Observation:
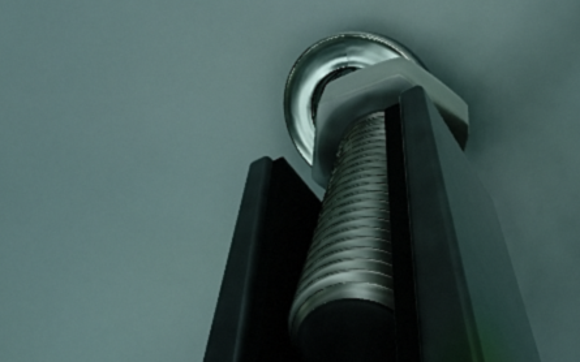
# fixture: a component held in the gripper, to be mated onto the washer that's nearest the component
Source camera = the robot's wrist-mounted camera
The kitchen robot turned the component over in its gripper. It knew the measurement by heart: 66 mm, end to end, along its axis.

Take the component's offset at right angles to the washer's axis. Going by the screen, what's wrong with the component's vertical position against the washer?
It's low
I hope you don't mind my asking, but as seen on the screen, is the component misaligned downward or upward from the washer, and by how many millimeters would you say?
Downward, 1 mm
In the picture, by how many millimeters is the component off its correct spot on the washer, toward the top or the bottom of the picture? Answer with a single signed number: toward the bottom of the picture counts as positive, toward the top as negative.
+1 mm
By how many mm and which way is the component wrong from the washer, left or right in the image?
10 mm right
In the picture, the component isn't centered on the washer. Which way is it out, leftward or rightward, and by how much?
Rightward, 10 mm
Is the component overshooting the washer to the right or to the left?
right
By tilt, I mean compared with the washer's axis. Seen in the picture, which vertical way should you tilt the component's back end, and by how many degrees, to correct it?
Up, 9°
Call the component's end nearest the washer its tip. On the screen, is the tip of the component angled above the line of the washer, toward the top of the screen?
Yes
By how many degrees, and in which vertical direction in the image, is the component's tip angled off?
9° up
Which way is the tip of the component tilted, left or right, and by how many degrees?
Left, 15 degrees
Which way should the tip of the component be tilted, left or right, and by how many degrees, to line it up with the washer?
Right, 15 degrees
